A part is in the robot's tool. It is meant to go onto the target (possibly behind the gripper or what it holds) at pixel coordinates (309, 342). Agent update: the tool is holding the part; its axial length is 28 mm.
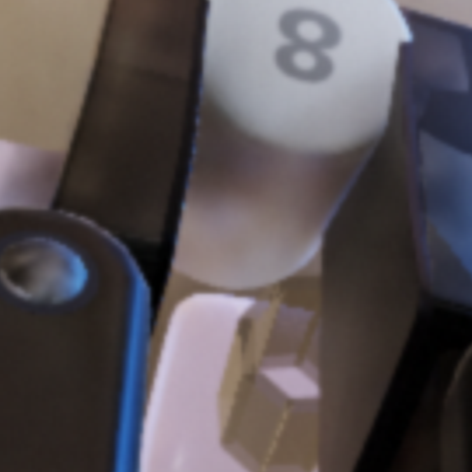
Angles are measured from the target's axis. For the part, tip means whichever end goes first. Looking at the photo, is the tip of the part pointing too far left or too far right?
It's pointing too far left.

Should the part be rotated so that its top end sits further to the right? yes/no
no

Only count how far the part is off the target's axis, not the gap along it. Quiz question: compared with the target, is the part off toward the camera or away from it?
Away from it

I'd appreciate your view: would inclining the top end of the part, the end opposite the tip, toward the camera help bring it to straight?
Yes

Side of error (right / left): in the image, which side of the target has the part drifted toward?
Left

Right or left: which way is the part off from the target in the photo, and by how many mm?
Left, 10 mm

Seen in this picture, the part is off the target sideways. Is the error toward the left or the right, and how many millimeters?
Toward the left, 10 mm
